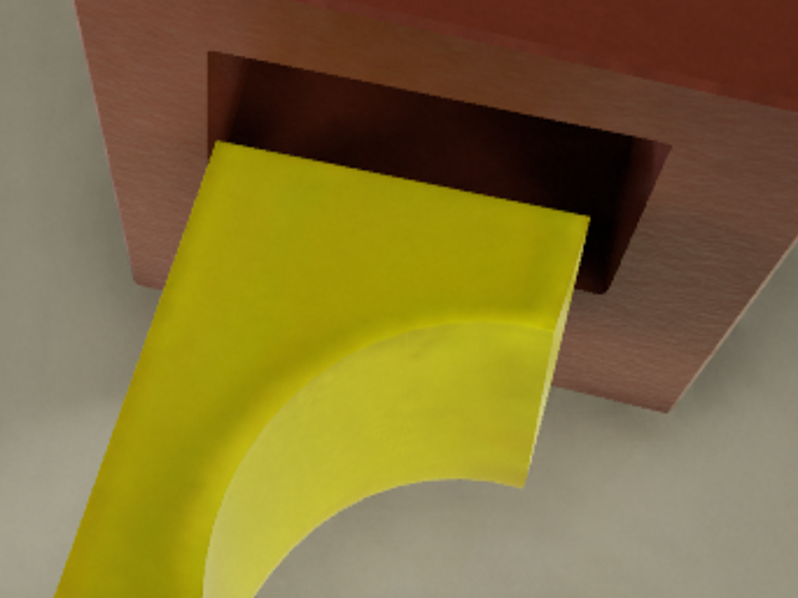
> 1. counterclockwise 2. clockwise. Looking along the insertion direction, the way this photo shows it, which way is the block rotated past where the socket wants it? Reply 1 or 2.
1
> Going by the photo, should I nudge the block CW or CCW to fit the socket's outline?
Nudge it 2° CW.
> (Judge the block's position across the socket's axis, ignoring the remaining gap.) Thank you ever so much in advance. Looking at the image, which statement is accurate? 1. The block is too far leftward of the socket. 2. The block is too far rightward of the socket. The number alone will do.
1
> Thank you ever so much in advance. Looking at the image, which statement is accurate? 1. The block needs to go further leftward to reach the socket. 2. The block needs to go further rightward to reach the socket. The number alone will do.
2
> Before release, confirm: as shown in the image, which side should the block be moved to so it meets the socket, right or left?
Right
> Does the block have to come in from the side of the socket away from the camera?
Yes
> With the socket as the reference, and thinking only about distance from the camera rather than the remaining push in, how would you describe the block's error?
Further from the camera than the target
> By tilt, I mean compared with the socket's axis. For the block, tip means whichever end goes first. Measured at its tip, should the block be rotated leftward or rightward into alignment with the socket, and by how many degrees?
Leftward, 3°
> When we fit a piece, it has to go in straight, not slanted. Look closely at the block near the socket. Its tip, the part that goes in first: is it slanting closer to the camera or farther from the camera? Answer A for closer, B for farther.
B
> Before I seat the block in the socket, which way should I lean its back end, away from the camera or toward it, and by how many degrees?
Away from the camera, by 9 degrees.
